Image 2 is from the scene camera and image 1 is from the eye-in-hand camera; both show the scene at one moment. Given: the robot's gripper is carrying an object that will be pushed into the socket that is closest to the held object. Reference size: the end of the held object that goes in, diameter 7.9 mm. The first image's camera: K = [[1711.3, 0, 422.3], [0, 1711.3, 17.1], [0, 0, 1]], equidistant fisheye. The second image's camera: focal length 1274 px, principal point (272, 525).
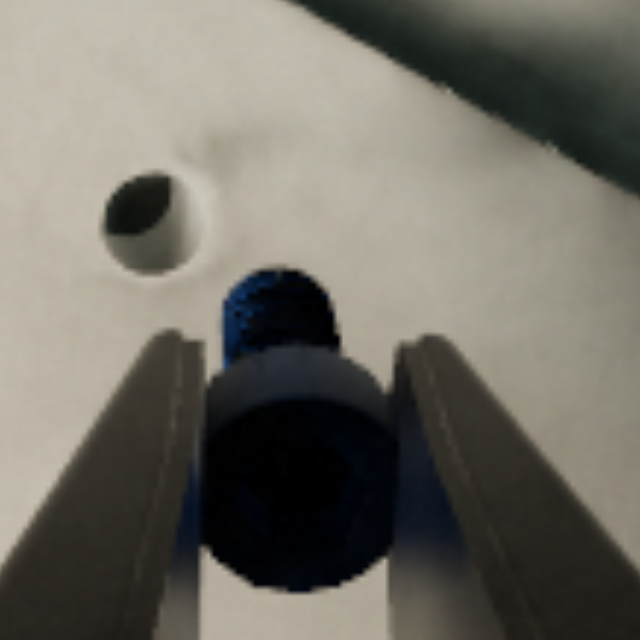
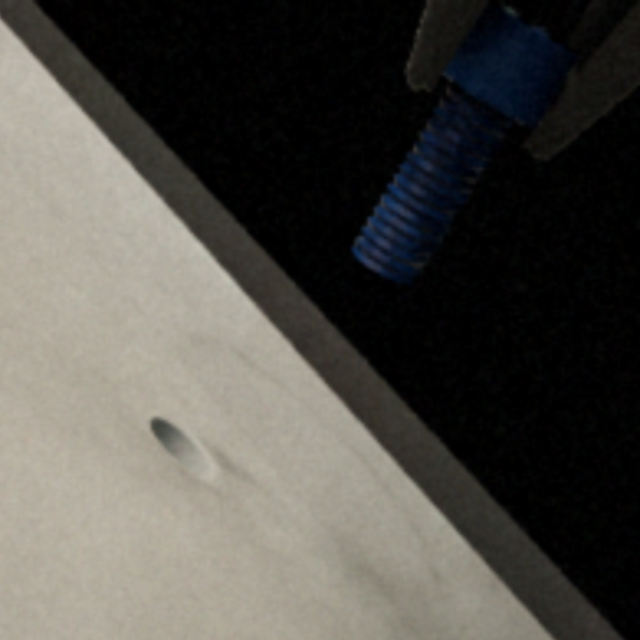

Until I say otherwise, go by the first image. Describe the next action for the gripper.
Tilt the object's rear end 13° right and 4° up in the image, pivoting on its leading end. Shift the object 2.6 mm left. Then push it straight in.
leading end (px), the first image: (276, 316)
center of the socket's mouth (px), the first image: (155, 224)
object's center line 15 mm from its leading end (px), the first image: (288, 404)
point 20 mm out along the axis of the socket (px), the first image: (207, 285)
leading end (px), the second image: (382, 266)
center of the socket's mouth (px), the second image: (182, 446)
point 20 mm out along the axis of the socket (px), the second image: (300, 318)
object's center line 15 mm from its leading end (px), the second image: (459, 141)
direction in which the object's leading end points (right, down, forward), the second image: [-0.49, 0.76, 0.43]
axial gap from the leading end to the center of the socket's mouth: 30.1 mm
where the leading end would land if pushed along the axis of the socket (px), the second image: (199, 459)
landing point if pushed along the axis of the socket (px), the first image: (184, 218)
